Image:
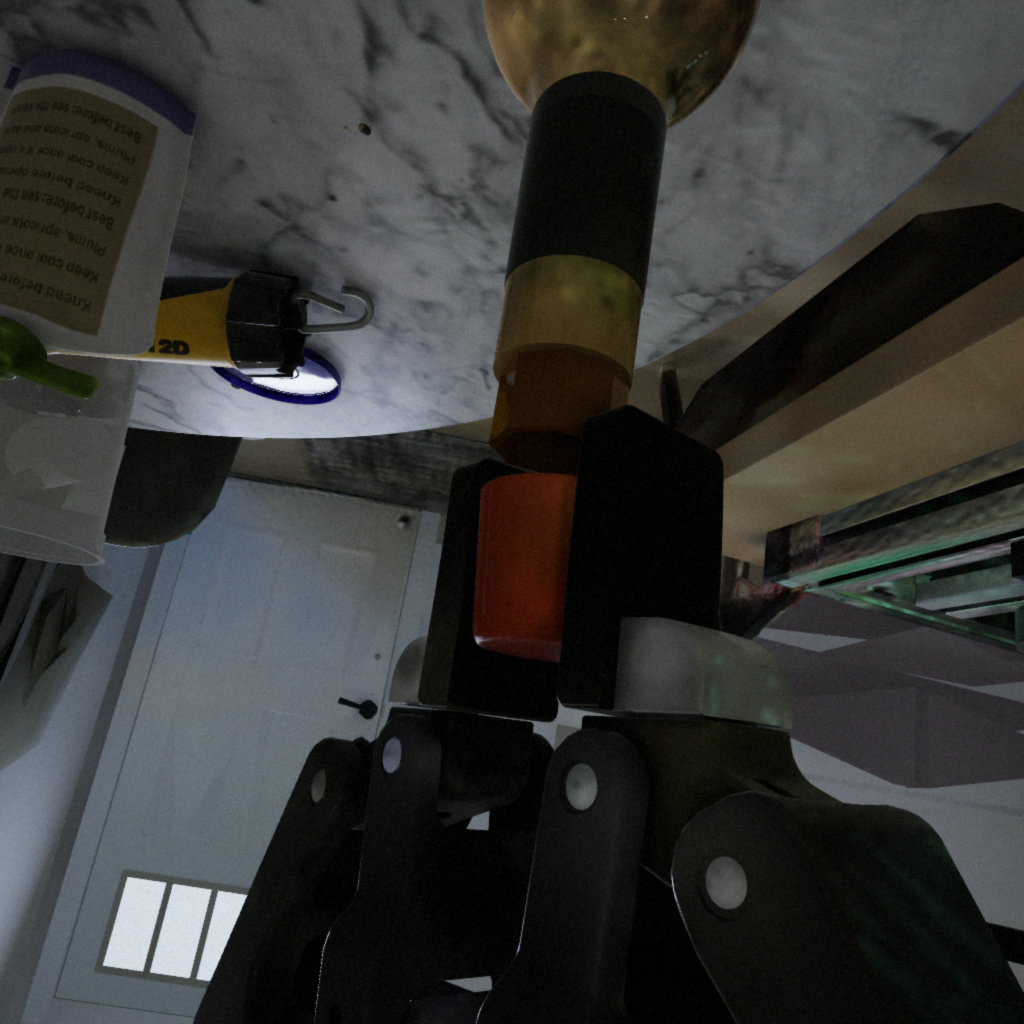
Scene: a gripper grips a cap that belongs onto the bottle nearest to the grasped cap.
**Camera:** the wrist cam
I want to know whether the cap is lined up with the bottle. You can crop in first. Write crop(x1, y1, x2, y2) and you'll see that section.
crop(390, 350, 770, 730)
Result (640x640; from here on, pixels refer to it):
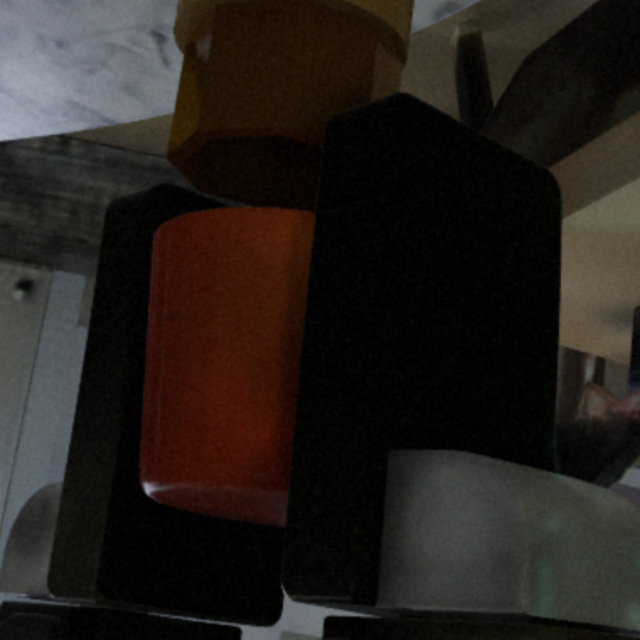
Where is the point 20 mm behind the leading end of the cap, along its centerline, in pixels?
[264, 491]
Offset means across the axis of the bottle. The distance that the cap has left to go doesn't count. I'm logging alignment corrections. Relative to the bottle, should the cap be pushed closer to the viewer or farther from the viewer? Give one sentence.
It should be pushed closer to the viewer.
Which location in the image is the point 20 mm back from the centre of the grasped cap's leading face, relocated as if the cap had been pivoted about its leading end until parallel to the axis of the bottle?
[259, 490]
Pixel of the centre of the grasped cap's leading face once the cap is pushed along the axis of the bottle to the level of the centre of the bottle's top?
[302, 180]
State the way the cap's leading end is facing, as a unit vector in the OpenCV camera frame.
[0.13, -0.95, 0.29]
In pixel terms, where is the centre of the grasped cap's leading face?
[291, 253]
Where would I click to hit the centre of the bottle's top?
[277, 173]
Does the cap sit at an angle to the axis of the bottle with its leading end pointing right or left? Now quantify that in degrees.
left, 1 deg
